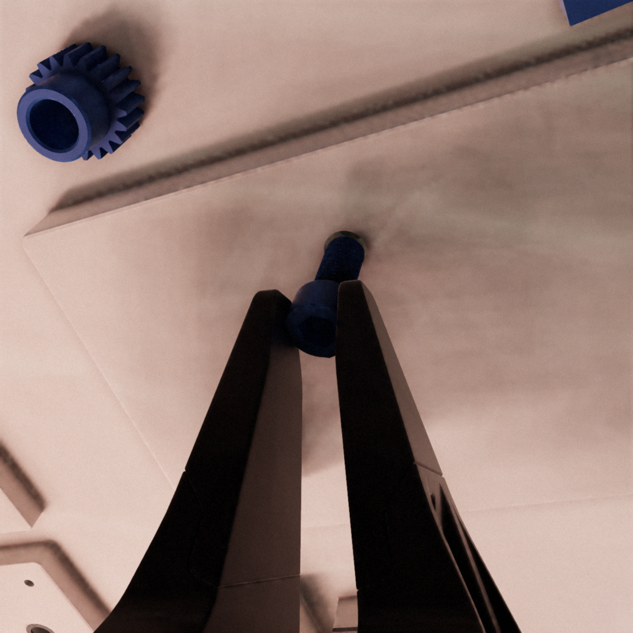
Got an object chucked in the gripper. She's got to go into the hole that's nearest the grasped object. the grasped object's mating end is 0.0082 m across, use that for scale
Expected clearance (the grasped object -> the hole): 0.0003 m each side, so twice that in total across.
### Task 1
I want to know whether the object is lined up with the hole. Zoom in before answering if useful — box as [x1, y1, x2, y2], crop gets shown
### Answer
[270, 210, 400, 340]
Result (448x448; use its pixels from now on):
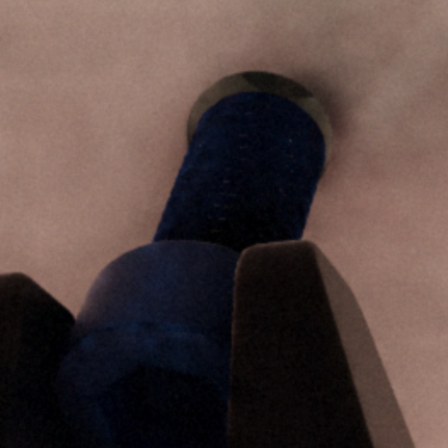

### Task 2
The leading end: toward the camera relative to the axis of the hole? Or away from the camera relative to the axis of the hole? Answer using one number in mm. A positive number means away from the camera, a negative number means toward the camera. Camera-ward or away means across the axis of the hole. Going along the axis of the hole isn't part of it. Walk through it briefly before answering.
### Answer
Leading end at x=261, y=143, hole at x=259, y=138
Gap along the axis ≈ 0.9 mm
Pushed straight in, it lands at x=263, y=137
Its miss has a component of 2.3 px toward the camera
Scale that way ≈ 14.02 px/mm
Offset = 2.3 / 14.02 = 0.2 mm
Answer: -0.2

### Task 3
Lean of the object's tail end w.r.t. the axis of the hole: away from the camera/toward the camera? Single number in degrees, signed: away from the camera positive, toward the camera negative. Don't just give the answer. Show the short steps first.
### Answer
If it were straight, the object would be seen about 30° from end-on
It's seen about 34° from end-on
Its tail end leans 34 - 30 = 4° away from the camera, so its leading end points toward the camera
Answer: 4

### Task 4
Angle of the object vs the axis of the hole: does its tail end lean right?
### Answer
no

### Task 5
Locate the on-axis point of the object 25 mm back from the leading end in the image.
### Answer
x=173, y=386

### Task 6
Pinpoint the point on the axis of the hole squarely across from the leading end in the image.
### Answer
x=257, y=145

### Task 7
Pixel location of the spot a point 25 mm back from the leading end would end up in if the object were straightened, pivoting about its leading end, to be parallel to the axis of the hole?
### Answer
x=192, y=366
